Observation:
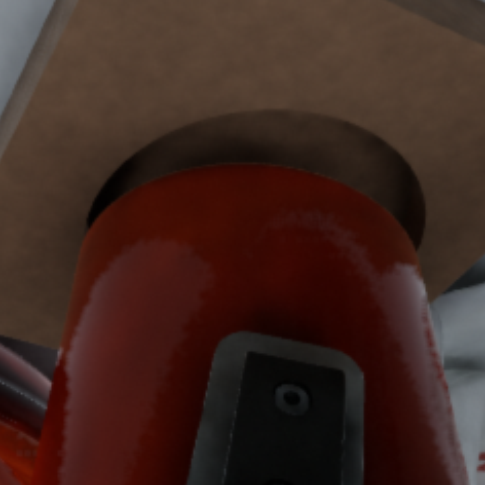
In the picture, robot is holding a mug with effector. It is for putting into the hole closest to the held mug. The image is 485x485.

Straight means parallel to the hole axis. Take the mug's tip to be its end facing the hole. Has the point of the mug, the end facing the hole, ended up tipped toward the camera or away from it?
Toward the camera
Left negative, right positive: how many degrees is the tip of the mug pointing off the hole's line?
7°
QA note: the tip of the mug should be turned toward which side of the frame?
Left
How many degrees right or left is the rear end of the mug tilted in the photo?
7° left.
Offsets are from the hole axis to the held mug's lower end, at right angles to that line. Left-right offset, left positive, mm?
3.4 mm
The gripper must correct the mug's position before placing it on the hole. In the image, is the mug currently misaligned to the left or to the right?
To the left
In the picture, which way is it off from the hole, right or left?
left
